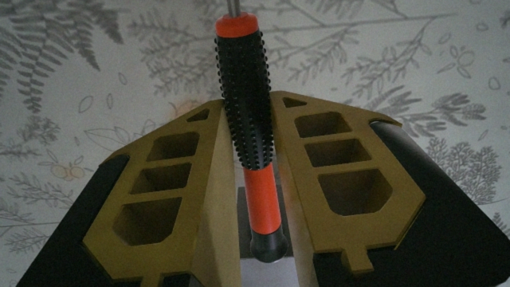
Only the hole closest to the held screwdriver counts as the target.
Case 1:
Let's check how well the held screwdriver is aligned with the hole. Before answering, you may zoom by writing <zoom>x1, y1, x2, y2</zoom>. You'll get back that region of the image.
<zoom>160, 87, 360, 287</zoom>
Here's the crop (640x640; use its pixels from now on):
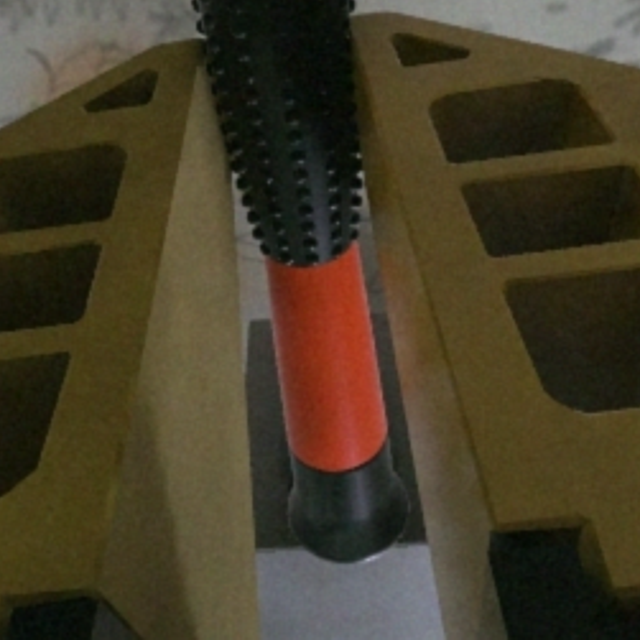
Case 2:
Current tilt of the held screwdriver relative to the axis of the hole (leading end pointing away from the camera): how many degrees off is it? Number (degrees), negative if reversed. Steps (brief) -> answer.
If it were straight, the held screwdriver would be seen about 29° from end-on
It's seen about 35° from end-on
Its back end leans 35 - 29 = 6° away from the camera, so its leading end points toward the camera
So: -6
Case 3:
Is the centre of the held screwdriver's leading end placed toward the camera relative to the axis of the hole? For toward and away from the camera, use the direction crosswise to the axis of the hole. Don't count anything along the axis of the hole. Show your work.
Leading end at (349, 515), hole at (338, 455)
Gap along the axis ≈ 0.5 mm
Pushed straight in, it lands at (349, 517)
Its miss has a component of 63.4 px toward the camera
Scale that way ≈ 6.63 px/mm
Offset = 63.4 / 6.63 = 9.6 mm
So: Yes
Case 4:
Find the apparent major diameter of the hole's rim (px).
124 px
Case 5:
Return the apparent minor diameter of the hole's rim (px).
108 px
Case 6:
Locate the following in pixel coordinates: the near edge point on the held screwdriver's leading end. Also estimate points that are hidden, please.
(358, 569)
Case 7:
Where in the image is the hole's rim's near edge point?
(347, 511)
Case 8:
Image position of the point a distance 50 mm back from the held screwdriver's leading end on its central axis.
(306, 221)
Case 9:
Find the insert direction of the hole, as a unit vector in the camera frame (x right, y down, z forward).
[0.11, 0.73, 0.68]
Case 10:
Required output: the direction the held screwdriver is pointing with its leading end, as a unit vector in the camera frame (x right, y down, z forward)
[0.11, 0.79, 0.60]
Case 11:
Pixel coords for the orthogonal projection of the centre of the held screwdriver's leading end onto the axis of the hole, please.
(337, 452)
